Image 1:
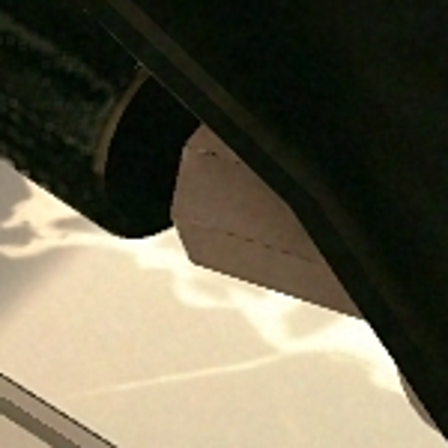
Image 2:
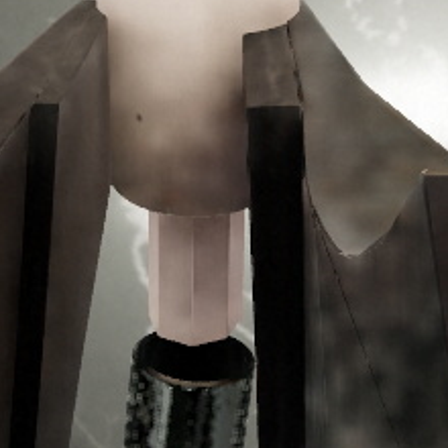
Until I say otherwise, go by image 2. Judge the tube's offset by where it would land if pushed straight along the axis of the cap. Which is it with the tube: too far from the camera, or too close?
Too far from the camera, 1.6 mm.
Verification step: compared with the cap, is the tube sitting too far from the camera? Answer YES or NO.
YES
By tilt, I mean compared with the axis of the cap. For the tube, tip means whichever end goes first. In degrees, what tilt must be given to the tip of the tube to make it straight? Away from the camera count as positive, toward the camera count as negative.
-11°
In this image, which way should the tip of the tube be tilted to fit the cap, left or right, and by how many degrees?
Left, 5 degrees
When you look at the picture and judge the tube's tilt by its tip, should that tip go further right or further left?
The tip should go further left.
